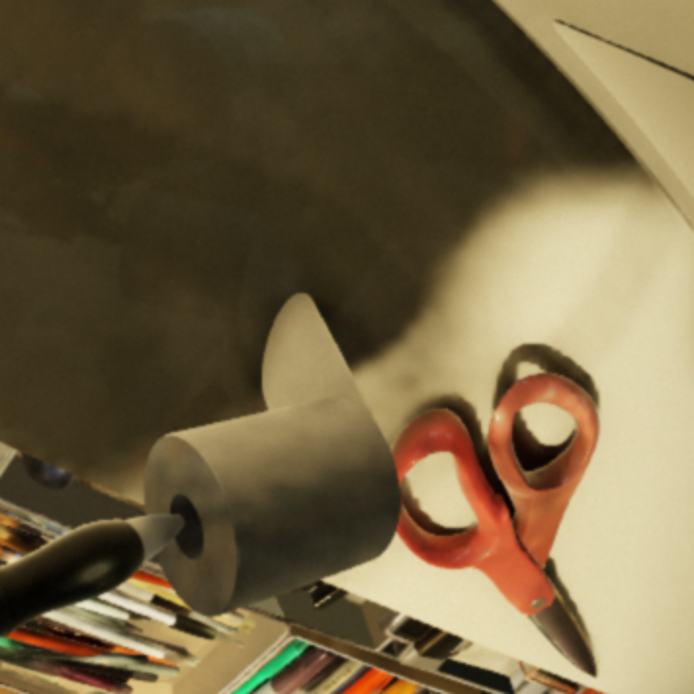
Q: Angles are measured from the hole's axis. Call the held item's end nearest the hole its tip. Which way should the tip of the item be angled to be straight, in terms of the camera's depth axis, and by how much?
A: Toward the camera, 19.4°

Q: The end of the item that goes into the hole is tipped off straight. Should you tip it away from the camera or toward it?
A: toward

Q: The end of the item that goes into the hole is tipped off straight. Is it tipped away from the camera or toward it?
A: away

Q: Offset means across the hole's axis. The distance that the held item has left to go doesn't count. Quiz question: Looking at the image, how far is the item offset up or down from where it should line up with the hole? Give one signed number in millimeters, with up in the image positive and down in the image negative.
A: +2 mm

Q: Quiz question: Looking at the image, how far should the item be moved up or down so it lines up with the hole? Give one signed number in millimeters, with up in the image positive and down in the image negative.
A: -2 mm

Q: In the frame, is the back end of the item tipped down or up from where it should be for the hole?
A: down

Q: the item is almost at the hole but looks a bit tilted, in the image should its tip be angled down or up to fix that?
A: its tip should be angled down.

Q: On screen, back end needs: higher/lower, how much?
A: Higher, 6.8°
